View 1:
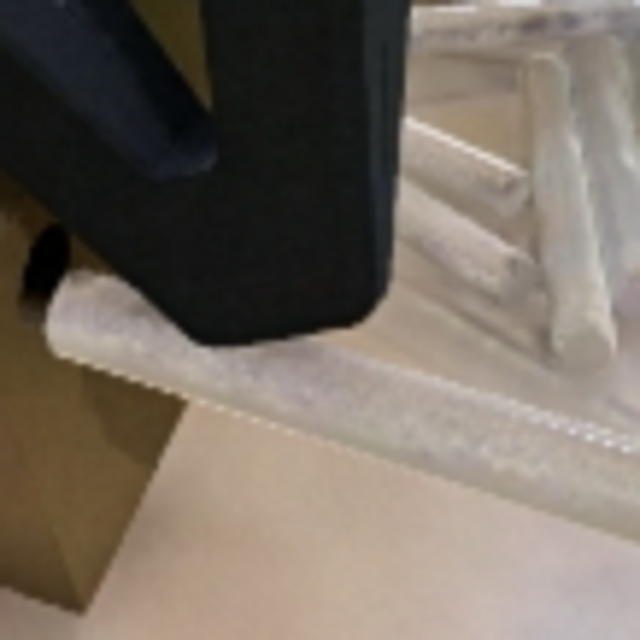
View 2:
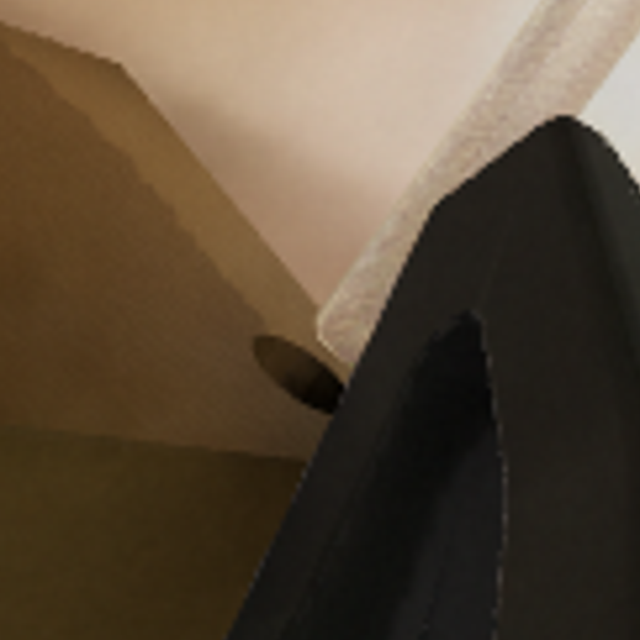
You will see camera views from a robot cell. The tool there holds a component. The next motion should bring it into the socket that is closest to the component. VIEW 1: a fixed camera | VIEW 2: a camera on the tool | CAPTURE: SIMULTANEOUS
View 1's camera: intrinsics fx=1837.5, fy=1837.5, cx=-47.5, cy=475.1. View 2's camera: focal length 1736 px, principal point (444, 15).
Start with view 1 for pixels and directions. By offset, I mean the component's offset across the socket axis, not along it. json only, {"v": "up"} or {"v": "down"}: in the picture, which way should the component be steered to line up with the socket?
{"v": "up"}

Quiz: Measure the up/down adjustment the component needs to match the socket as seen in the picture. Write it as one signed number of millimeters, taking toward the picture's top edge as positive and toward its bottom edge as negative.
+2.2 mm

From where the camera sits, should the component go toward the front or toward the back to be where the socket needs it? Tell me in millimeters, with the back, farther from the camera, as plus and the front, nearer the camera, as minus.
+1.4 mm

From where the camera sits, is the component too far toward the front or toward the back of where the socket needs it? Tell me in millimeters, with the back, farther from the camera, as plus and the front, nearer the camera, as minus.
-1.4 mm

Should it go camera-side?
No.
